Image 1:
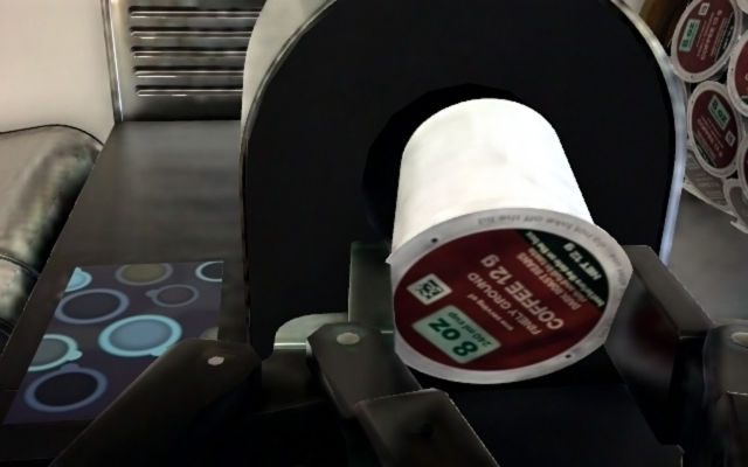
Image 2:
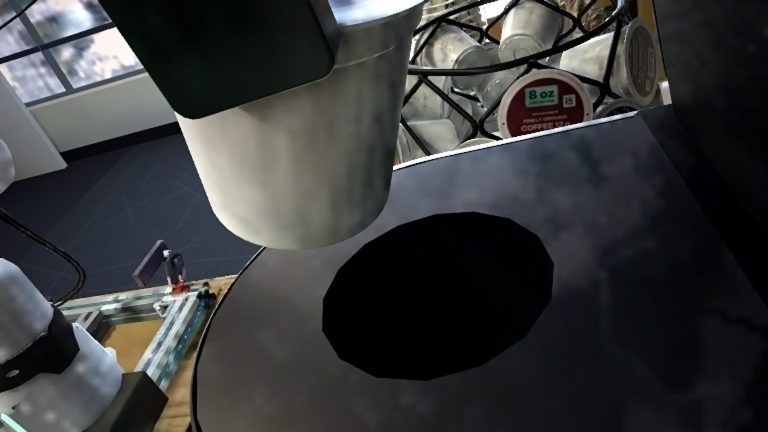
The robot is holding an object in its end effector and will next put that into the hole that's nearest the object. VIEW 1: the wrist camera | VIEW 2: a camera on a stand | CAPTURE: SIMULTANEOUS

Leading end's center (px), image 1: [479, 158]
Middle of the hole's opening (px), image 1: [462, 182]
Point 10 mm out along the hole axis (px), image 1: [470, 196]
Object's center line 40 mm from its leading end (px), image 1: [497, 286]
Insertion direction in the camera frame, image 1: [-0.12, -0.42, 0.90]
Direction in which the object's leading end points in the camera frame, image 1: [0.00, -0.69, 0.72]
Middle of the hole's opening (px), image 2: [431, 283]
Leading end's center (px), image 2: [301, 193]
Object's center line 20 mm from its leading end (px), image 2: [293, 107]
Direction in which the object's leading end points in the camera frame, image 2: [-0.03, 0.74, 0.67]
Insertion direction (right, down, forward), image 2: [0.29, 0.80, 0.53]
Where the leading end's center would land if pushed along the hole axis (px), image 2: [353, 307]
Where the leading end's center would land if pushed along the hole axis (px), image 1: [449, 115]
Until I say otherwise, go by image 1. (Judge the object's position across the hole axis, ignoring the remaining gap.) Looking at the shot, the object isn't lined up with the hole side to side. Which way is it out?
Left
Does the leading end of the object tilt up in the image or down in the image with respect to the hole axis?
Up
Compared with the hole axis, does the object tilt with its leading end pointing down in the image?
No
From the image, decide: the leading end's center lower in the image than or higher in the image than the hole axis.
Higher
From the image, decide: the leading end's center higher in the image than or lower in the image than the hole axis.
Higher
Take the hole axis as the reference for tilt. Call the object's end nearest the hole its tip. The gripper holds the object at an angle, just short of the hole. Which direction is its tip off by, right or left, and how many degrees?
Right, 7 degrees
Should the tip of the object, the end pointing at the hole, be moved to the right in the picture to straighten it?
No
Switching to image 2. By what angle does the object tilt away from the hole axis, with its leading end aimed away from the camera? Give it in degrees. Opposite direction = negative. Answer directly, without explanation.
13
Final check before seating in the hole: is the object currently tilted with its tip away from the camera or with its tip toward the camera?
It is tilted with its tip 13° away from the camera.
